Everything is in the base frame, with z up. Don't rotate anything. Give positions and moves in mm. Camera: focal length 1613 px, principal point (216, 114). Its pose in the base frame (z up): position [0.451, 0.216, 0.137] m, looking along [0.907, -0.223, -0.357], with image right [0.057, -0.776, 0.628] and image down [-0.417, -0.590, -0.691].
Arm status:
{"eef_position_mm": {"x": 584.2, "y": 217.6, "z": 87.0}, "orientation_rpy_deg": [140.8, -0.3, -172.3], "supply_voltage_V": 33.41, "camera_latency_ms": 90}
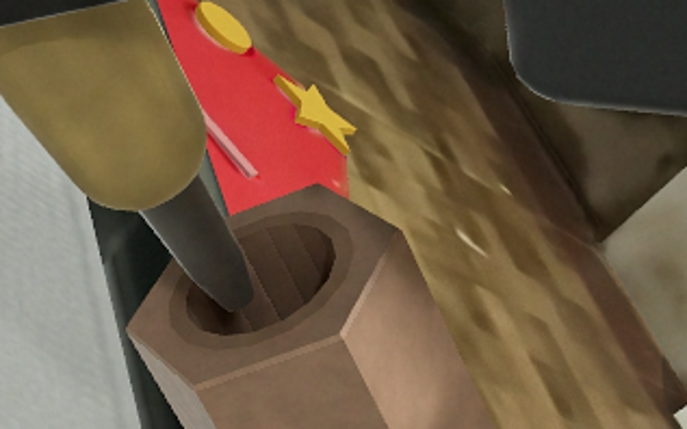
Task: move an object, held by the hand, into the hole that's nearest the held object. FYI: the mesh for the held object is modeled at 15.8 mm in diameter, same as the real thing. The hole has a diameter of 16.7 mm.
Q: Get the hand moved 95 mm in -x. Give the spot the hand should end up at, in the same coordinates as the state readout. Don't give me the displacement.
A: {"x": 489.2, "y": 217.6, "z": 87.0}
